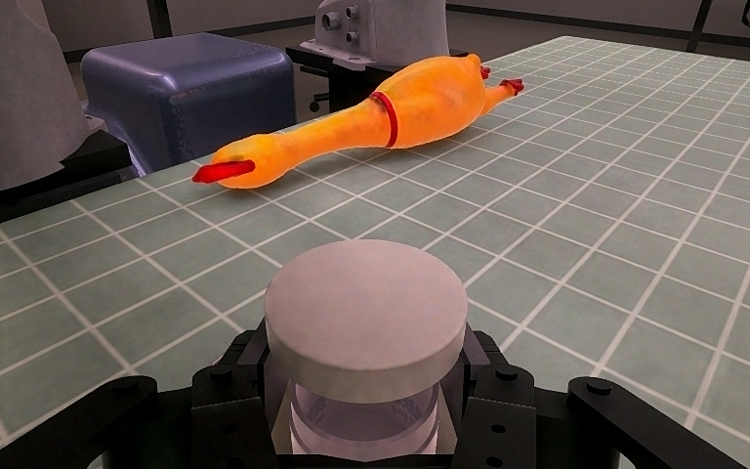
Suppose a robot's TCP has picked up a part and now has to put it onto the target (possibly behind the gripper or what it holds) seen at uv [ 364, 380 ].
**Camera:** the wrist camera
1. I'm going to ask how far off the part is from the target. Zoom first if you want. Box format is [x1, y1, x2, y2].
[260, 149, 580, 469]
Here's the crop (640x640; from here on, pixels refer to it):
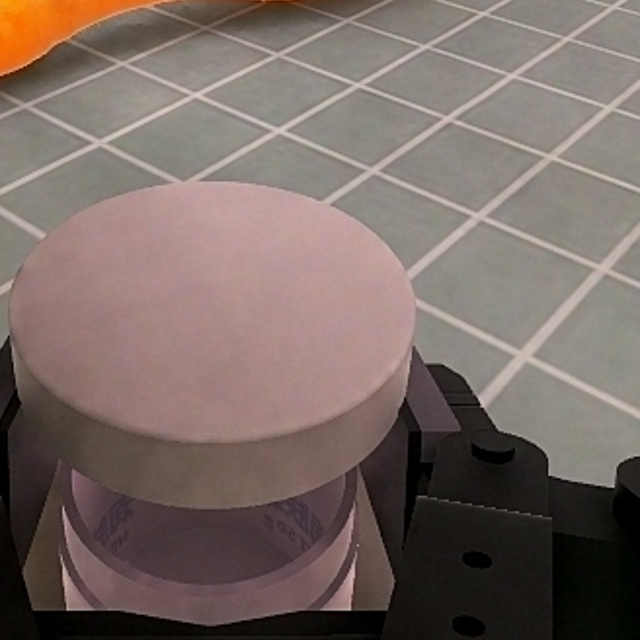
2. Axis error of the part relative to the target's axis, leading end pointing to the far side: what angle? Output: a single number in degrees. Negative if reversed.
0
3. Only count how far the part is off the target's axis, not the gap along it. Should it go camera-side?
No.
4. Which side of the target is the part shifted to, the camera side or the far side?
The camera side, 3.2 mm.
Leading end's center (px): (212, 352)
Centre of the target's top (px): (209, 463)
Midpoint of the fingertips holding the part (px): (209, 402)
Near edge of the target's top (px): (207, 596)
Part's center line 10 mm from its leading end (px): (212, 295)
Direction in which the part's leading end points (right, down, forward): [-0.02, 0.85, 0.52]
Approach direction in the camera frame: [-0.02, 0.85, 0.53]
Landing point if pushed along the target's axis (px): (210, 479)
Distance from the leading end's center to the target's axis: 3.2 mm
